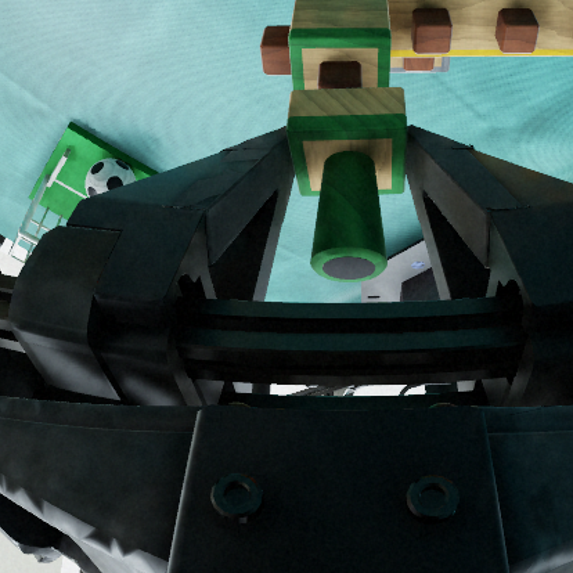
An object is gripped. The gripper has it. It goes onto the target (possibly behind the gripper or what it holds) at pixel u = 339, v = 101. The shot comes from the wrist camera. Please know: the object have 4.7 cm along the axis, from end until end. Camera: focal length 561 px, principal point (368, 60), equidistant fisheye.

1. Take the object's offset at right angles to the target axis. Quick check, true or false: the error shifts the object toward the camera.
False
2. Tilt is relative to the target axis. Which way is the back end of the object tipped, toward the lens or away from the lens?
Away from the lens
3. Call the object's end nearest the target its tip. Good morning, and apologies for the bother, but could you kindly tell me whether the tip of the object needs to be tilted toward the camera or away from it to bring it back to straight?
Away
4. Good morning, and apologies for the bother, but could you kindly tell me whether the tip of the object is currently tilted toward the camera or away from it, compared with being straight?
Toward
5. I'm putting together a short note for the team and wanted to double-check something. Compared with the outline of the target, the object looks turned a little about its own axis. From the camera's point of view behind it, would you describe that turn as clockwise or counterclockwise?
Counterclockwise
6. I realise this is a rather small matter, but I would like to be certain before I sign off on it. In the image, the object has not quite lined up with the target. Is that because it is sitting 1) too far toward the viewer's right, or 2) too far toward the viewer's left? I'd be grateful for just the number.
1
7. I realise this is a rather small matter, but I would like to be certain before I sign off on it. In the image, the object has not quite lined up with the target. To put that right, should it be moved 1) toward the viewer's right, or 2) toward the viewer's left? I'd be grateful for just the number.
2
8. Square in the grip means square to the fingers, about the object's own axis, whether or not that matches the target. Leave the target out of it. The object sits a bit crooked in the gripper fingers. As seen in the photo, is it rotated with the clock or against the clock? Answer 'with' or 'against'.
against
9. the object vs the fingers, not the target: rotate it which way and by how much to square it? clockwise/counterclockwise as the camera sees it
clockwise, 2°
